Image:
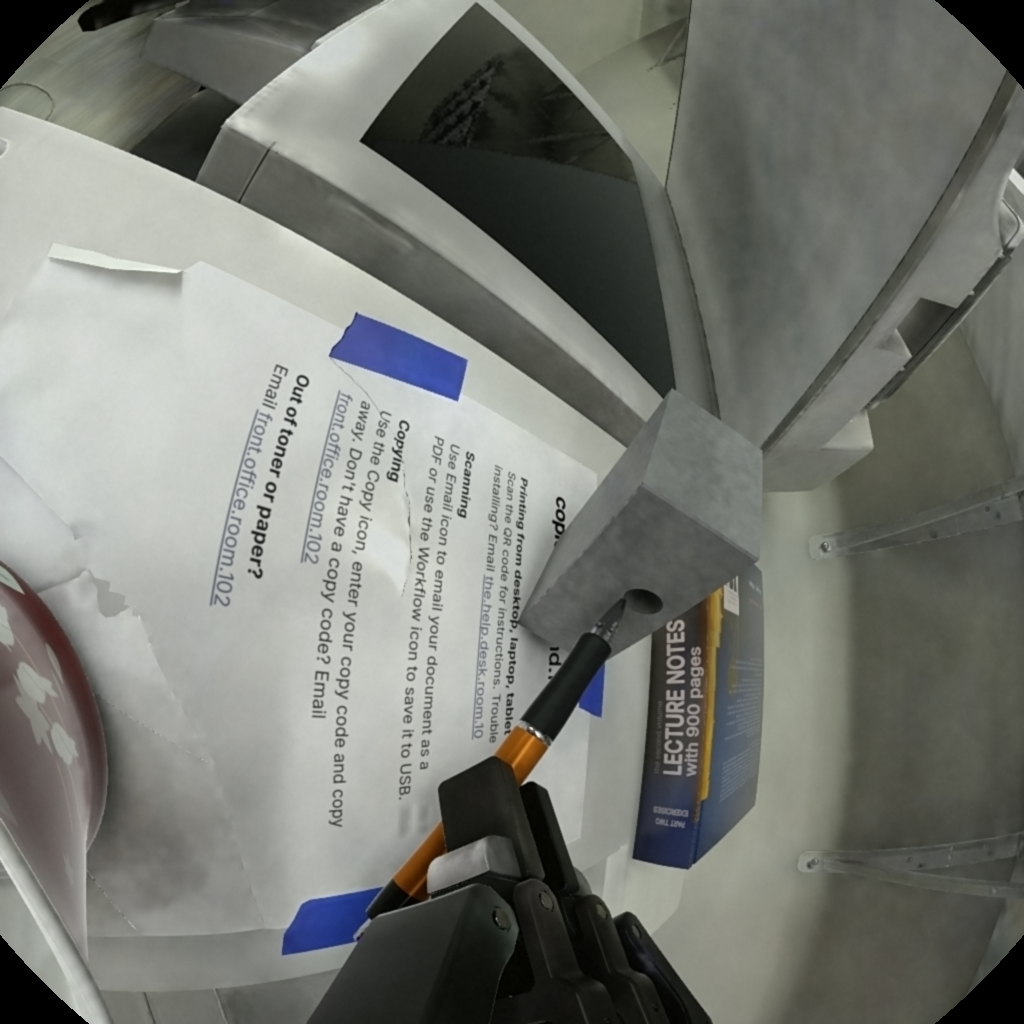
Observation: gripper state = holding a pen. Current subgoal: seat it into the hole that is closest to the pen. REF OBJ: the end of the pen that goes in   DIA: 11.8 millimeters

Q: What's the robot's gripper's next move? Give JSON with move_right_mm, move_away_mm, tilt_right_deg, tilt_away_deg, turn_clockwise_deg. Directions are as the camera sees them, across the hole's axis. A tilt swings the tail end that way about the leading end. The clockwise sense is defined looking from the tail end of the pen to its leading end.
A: {"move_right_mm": 6.5, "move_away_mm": 0.7, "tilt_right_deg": 12, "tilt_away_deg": -6, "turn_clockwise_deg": 0}

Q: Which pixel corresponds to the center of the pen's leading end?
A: (623, 600)

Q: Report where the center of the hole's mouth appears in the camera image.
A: (642, 602)

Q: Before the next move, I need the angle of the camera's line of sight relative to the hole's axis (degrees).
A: 55

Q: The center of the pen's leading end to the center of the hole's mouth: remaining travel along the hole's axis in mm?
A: 2.3 mm

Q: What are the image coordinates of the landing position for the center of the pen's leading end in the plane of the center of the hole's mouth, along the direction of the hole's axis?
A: (625, 595)
